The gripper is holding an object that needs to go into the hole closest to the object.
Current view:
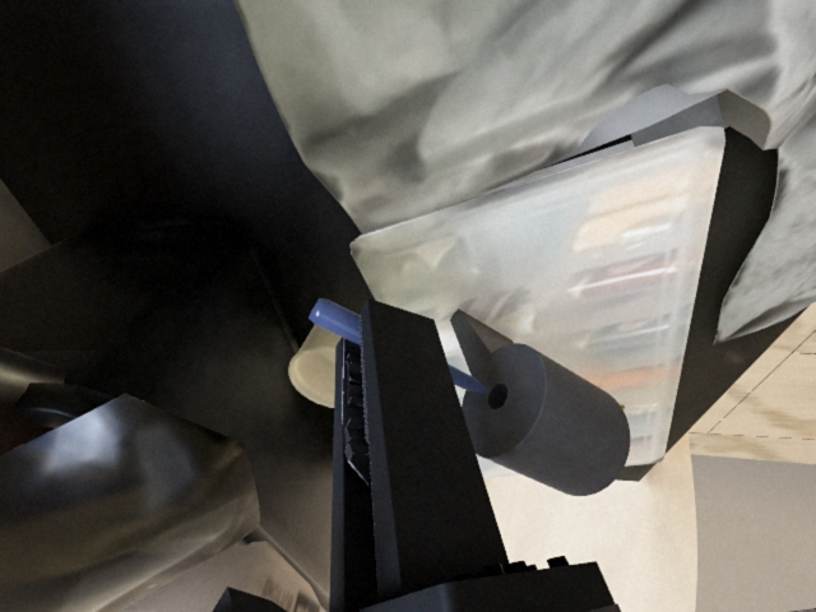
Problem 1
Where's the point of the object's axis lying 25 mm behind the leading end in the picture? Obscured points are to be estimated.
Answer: (435, 367)

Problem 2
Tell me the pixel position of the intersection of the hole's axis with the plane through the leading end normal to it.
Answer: (487, 390)

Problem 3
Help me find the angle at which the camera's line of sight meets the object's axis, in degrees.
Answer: 56

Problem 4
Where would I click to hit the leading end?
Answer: (484, 390)

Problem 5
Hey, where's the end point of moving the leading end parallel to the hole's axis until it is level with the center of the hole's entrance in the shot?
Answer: (495, 396)

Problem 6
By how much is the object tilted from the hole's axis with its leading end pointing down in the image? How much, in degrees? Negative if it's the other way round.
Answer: -1

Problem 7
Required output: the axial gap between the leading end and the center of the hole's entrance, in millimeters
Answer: 5.7

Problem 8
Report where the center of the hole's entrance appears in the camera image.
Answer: (497, 396)

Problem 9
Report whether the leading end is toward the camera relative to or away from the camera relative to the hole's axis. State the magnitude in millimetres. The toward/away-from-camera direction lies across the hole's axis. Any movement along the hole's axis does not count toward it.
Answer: 1.5 mm away

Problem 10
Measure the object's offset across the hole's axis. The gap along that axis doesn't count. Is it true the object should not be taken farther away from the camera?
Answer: Yes
